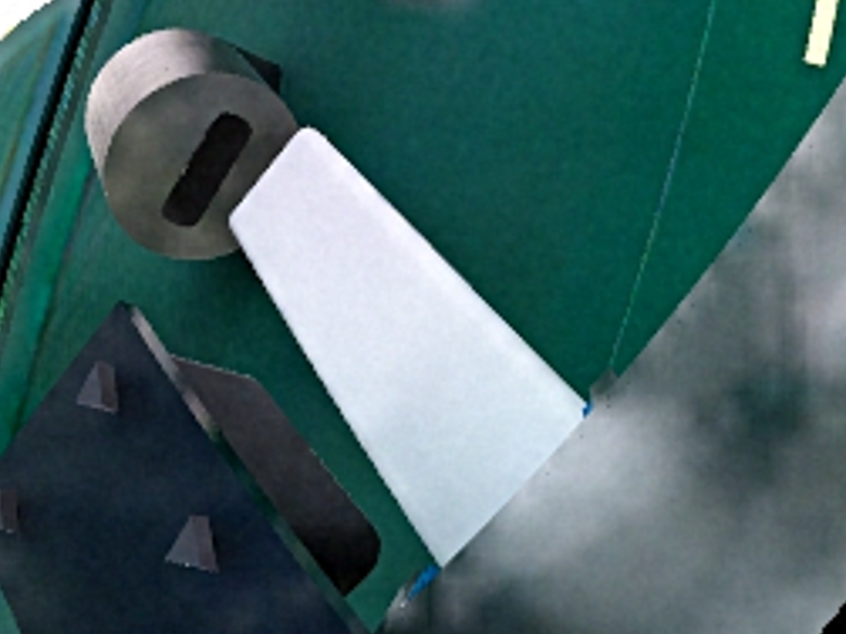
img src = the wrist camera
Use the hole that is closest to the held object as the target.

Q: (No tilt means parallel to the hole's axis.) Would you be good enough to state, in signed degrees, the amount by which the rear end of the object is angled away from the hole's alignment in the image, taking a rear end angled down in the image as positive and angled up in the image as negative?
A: -2°

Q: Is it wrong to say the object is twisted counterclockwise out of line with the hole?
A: Yes

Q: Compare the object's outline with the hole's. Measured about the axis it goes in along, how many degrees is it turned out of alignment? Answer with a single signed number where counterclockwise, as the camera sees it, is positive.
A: -8 degrees

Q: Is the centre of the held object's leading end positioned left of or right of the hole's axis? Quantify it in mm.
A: Right, 16.9 mm

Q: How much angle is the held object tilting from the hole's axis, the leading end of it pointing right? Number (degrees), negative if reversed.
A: 0

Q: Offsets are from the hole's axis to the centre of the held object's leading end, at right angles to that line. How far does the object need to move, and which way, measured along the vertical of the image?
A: 5.5 mm toward the bottom

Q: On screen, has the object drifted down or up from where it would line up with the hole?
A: Up
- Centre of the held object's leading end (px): (277, 183)
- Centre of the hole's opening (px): (206, 171)
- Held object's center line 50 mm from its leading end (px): (336, 260)
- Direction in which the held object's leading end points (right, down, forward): [-0.38, -0.35, 0.86]
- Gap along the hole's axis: 27.0 mm
